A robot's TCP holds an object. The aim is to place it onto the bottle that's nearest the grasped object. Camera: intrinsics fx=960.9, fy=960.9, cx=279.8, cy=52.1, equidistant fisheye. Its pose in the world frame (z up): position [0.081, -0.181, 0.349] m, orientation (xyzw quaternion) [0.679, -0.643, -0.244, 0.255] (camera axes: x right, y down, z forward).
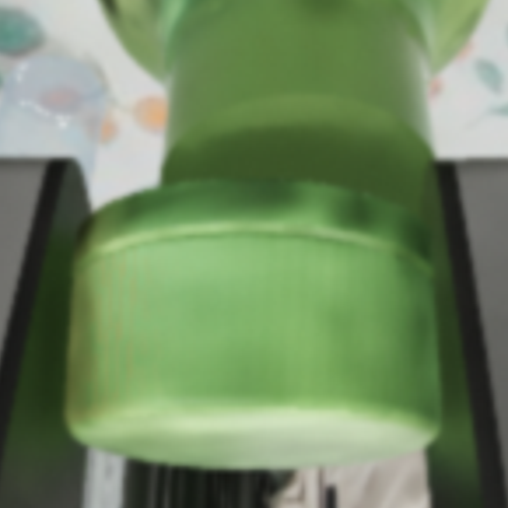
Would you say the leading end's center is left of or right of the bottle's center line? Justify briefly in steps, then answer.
Leading end at (254, 251), bottle at (300, 196)
Gap along the axis ≈ 6.1 mm
Pushed straight on, it lands at (256, 197)
Its miss has a component of 44.0 px left
Scale that way ≈ 11.22 px/mm
Offset = 44.0 / 11.22 = 3.9 mm
Answer: left
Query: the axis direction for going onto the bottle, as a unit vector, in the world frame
[0.00, 0.00, -1.00]
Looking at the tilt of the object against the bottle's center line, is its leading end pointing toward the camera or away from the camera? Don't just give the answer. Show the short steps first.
Leading end at (254, 251)
10 mm back along its center line: (253, 365)
If it were straight, that would be at (252, 352)
The difference has a component of 17.1 px away from the camera
At about 6.23 px/mm, that's 17.1 / 6.23 = 2.7 mm
Its rear end leans asin(2.7 / 10) = 16° that way, so its leading end points toward the camera
Answer: toward
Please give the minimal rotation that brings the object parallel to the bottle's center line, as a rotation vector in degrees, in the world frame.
[-1, 16, 0]
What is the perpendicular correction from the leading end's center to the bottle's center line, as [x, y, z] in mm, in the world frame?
[0.4, -3.9, 0.0]
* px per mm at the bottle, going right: 11.2
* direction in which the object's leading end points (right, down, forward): [0.00, -0.84, 0.54]
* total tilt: 16°
